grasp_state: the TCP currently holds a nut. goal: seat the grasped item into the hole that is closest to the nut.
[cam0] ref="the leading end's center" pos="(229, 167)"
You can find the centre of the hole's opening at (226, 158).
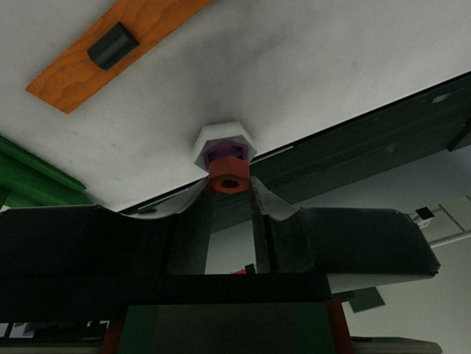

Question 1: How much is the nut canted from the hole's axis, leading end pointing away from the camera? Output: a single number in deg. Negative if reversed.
-4
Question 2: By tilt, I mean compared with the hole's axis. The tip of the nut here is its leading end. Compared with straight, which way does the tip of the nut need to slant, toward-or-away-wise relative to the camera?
Away from the camera
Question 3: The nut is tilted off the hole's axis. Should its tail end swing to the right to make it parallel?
yes
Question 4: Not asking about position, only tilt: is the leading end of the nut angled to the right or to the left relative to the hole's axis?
right
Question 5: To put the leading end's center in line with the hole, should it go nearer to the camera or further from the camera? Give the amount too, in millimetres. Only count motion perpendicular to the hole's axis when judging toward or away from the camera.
0.5 mm further
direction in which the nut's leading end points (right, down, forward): [0.00, -0.85, 0.52]
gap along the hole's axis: 10.6 mm
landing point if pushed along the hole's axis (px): (227, 157)
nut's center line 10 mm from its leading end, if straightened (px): (232, 178)
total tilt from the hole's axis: 14°
